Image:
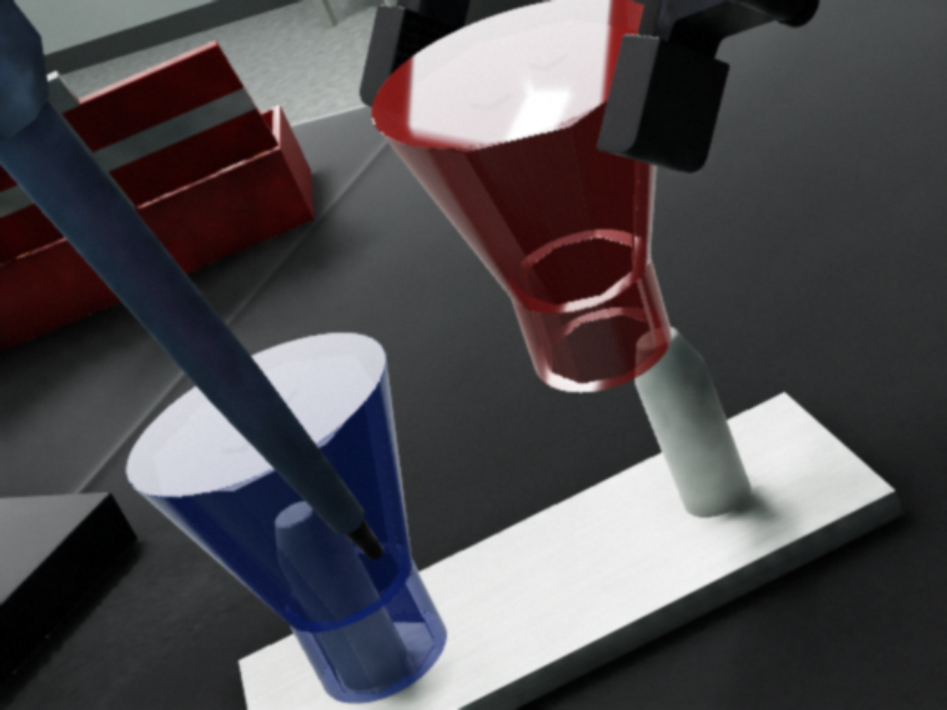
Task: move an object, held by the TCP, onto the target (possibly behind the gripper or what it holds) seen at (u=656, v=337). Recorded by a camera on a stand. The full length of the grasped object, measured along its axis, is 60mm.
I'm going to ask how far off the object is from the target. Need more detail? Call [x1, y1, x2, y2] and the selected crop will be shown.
[510, 190, 760, 440]
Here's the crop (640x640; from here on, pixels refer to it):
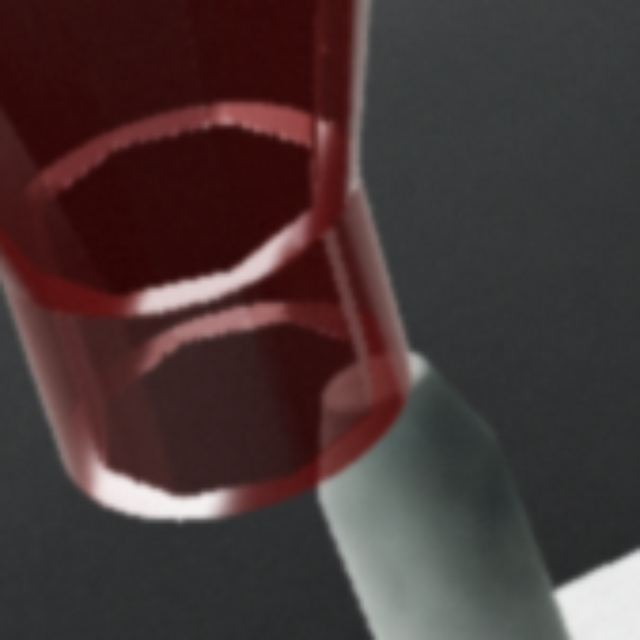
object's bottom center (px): (235, 408)
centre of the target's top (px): (373, 379)
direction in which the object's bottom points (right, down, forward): [0.29, 0.79, 0.54]
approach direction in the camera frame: [0.37, 0.83, 0.42]
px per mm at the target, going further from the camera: 6.0
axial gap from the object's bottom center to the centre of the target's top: 3 mm
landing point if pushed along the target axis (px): (247, 436)
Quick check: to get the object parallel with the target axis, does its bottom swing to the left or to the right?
right
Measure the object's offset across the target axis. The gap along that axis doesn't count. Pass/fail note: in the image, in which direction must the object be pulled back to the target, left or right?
Right
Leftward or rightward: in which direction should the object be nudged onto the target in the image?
Rightward
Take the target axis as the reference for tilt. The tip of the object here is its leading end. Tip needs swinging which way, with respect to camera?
Toward the camera.
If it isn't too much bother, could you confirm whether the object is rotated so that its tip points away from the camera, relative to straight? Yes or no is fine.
Yes
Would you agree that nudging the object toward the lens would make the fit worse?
Yes
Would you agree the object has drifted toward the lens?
Yes
